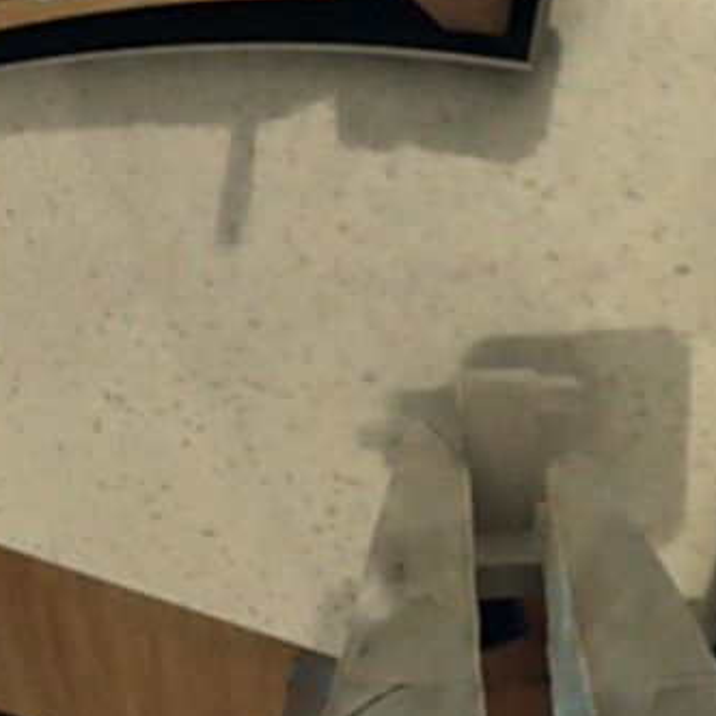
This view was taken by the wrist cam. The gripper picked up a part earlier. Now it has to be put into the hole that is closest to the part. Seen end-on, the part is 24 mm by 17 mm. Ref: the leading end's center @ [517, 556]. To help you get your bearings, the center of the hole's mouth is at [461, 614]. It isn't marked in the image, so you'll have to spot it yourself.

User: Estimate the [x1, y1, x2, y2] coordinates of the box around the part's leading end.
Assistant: [460, 521, 580, 600]
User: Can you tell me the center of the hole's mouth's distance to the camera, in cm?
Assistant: 12.5 cm
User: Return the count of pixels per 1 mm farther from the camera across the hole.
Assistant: 2.8
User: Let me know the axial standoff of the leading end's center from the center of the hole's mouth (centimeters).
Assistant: 0.71 cm
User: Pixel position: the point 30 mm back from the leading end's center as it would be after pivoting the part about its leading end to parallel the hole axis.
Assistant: [478, 372]
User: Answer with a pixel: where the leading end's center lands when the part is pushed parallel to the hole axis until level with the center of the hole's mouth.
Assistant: [524, 596]
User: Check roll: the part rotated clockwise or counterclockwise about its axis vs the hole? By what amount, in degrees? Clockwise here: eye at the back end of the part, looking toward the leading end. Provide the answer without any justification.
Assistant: 0°
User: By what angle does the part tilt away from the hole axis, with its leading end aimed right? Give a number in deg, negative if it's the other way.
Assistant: -10
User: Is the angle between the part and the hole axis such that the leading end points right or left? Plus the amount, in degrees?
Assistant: left, 10°
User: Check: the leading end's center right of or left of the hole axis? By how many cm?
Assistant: right, 1.06 cm
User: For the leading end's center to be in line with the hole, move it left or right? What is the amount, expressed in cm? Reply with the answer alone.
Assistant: left, 1.06 cm
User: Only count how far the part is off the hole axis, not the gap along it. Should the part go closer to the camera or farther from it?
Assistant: Closer
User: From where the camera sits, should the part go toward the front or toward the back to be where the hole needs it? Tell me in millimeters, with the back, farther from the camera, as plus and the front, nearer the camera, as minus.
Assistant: -1.7 mm
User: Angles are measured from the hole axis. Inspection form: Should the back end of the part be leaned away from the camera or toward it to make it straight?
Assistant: The back end should be leaned 7° away from the camera.
